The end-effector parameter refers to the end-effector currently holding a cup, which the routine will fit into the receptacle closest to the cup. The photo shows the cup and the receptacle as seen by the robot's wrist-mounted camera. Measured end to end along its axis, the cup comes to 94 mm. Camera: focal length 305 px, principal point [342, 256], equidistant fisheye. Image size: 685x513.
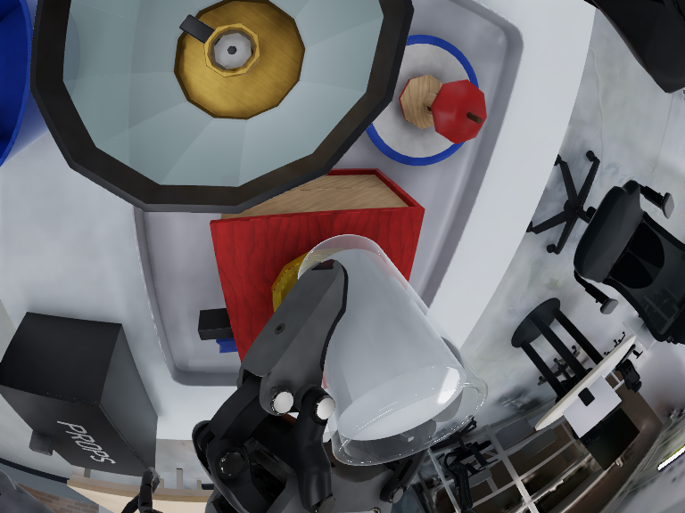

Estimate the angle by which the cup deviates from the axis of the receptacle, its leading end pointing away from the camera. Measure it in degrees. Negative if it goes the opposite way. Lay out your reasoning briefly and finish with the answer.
If it were straight, the cup would be seen about 40° from end-on
It's seen about 39° from end-on
Its rear end leans 40 - 39 = 1° toward the camera, so its leading end points away from the camera
Answer: +1
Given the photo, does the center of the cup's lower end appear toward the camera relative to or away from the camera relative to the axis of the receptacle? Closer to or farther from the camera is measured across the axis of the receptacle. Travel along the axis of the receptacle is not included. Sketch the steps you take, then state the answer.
Leading end at [342, 272], receptacle at [325, 297]
Gap along the axis ≈ 5.8 mm
Pushed straight in, it lands at [339, 266]
Its miss has a component of 24.6 px toward the camera
Scale that way ≈ 1.32 px/mm
Offset = 24.6 / 1.32 = 18.6 mm
Answer: Toward
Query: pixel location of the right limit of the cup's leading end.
[382, 256]
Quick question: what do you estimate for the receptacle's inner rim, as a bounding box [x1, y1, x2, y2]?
[279, 259, 369, 329]
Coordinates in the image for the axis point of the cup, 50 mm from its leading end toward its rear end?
[373, 341]
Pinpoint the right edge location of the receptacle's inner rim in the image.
[369, 280]
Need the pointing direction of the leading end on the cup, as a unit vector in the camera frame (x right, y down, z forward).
[-0.26, -0.53, 0.80]
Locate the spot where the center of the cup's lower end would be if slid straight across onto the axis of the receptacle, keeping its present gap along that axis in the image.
[328, 304]
